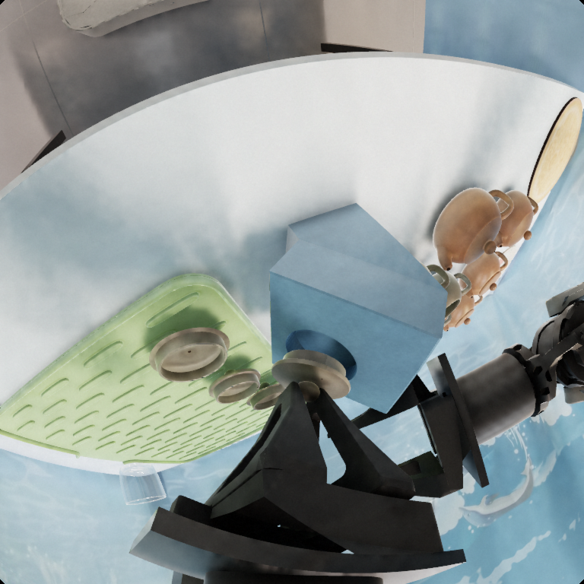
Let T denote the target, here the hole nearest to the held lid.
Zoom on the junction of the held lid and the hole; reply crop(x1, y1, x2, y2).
crop(240, 290, 380, 430)
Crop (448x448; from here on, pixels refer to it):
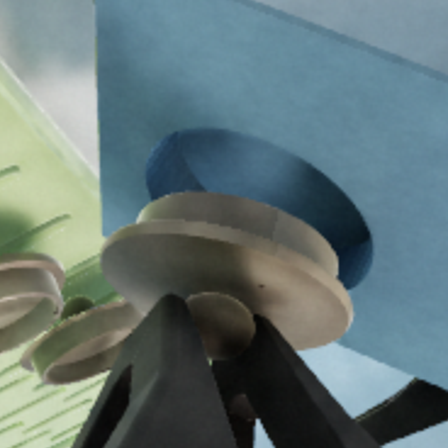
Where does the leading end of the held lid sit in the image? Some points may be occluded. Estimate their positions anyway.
(237, 246)
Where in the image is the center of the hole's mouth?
(255, 219)
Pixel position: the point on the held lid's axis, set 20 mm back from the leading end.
(207, 348)
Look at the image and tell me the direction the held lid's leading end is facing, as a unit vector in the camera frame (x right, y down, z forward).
[0.29, -0.72, 0.63]
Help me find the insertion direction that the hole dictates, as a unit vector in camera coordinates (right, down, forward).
[0.47, -0.59, 0.65]
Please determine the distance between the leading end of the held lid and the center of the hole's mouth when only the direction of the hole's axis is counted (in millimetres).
6.9 mm
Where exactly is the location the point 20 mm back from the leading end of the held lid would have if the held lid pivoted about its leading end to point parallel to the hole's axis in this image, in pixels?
(185, 335)
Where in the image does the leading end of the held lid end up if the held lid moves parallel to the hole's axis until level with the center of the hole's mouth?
(254, 217)
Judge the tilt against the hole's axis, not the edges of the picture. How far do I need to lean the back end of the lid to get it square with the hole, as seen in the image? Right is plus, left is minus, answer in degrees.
-12°
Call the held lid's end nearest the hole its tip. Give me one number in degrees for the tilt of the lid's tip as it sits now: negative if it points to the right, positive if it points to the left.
+12°
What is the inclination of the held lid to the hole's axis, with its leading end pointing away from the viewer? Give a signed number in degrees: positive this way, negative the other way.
-4
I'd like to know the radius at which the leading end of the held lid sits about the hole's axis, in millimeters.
0.5 mm
